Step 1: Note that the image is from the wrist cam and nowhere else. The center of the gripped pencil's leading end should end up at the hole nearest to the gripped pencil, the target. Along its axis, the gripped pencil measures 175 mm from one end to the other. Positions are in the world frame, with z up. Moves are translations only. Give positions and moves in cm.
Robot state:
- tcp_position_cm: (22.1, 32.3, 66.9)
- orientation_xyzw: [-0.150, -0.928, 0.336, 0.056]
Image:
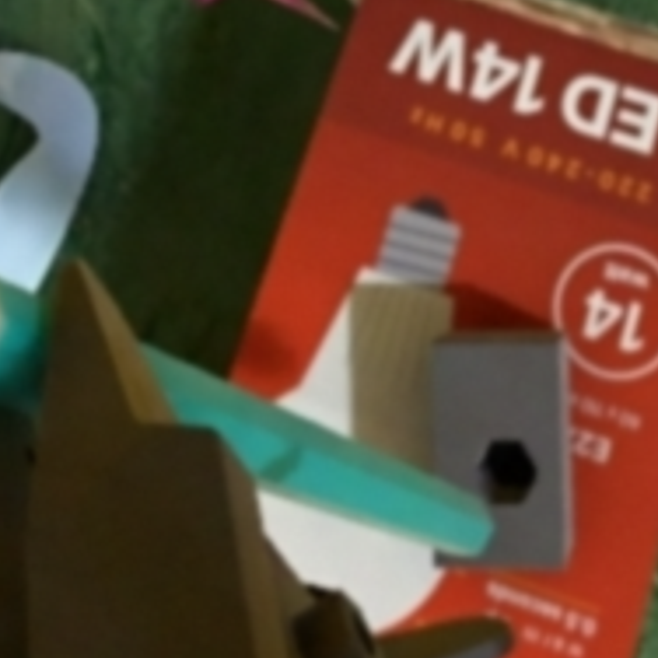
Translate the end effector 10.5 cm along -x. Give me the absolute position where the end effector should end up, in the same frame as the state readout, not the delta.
(11.6, 32.3, 66.9)
